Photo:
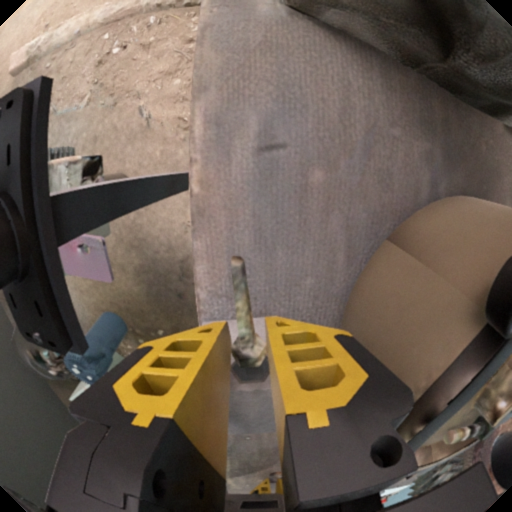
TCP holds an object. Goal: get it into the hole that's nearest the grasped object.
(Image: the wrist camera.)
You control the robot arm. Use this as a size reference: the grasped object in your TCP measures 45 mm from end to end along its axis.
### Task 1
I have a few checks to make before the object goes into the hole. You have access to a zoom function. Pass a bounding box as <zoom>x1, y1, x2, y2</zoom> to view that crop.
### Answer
<zoom>130, 240, 350, 460</zoom>
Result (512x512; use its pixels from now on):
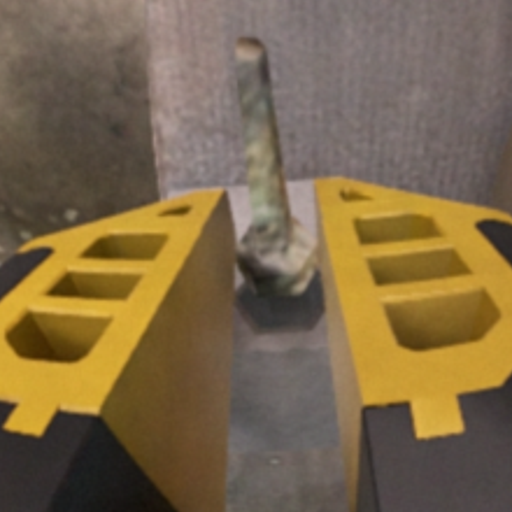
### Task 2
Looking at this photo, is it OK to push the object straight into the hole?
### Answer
No. Swing the object's tail end 6.5 degrees away from the camera, pivoting on its leading end. Move the object 7 mm away from the camera. Then slide it straight in.
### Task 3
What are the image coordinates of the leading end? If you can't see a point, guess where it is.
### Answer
(278, 266)
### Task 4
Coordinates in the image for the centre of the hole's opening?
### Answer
(283, 295)
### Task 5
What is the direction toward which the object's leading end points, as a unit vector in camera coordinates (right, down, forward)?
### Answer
[0.11, 0.88, 0.47]
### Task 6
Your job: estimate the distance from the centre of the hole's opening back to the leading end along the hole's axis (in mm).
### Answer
16 mm
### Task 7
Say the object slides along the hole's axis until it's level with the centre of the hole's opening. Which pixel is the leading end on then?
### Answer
(288, 320)
